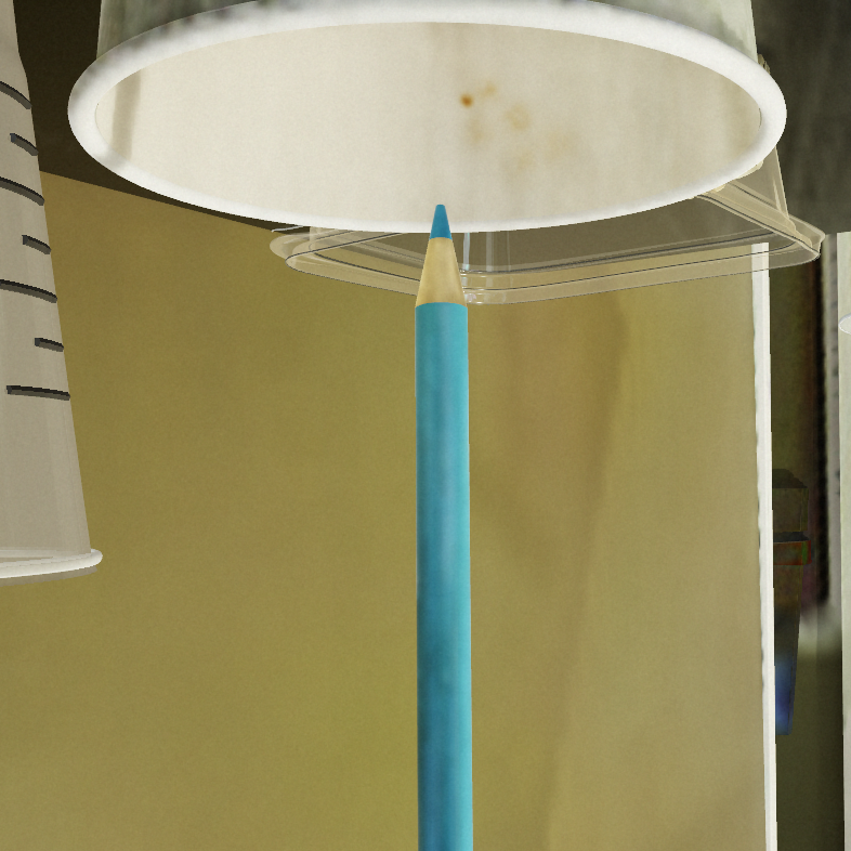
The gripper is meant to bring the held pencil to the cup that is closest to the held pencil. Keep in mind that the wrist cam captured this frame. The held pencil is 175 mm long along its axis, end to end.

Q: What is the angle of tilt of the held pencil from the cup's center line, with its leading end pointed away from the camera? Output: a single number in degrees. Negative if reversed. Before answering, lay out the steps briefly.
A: If it were straight, the held pencil would be seen about 76° from end-on
It's seen about 69° from end-on
Its back end leans 76 - 69 = 7° closer to the camera, so its leading end points farther from the camera
So: 7
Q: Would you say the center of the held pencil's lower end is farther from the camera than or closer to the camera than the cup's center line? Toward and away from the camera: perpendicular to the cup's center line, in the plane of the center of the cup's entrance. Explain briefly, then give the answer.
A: Leading end at (440, 204), cup at (434, 156)
Gap along the axis ≈ 4.7 mm
Pushed straight in, it lands at (439, 169)
Its miss has a component of 12.2 px farther from the camera
Scale that way ≈ 2.16 px/mm
Offset = 12.2 / 2.16 = 5.6 mm
So: farther
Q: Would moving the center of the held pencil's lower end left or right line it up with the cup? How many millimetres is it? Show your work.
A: Leading end at (440, 204), cup at (434, 156)
Gap along the axis ≈ 4.7 mm
Pushed straight in, it lands at (439, 169)
Its miss has a component of 4.4 px right
Scale that way ≈ 7.56 px/mm
Offset = 4.4 / 7.56 = 0.6 mm
So: 0.6 mm left
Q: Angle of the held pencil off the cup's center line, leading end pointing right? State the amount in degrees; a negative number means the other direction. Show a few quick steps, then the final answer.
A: Leading end at (440, 204)
50 mm back along its center line: (443, 573)
If it were straight, that would be at (448, 572)
The difference has a component of 5.5 px left
At about 7.48 px/mm, that's 5.5 / 7.48 = 0.7 mm
Its back end leans asin(0.7 / 50) = 1° that way, so its leading end points right
So: 1
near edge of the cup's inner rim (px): (431, 24)
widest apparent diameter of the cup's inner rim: 671 px
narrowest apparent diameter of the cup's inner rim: 205 px
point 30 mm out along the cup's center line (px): (440, 388)
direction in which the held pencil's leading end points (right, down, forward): [-0.01, -1.00, 0.09]
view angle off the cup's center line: 74°
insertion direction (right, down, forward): [-0.02, -1.00, -0.03]
